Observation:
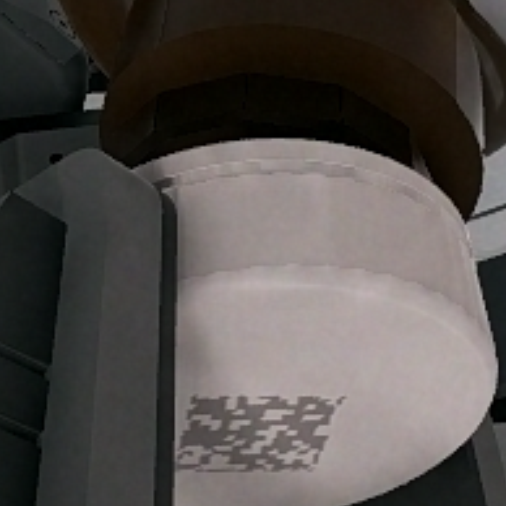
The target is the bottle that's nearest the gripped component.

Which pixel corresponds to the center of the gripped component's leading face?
[256, 283]
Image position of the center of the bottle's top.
[262, 229]
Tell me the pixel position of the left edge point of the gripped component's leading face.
[35, 295]
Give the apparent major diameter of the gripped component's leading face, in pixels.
438 px
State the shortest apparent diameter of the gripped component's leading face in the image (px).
256 px
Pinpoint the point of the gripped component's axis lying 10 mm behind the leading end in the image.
[264, 388]
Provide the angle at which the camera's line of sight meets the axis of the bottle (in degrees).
53 degrees
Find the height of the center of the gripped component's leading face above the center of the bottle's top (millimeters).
7.7 mm
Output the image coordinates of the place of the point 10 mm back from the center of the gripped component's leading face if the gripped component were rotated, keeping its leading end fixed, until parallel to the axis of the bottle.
[251, 388]
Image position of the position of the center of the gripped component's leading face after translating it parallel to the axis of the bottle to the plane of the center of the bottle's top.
[260, 213]
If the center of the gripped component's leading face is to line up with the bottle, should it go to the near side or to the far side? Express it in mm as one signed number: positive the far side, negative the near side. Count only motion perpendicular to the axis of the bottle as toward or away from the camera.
2.3
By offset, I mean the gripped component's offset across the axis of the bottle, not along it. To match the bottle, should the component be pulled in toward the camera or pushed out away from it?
Pushed out
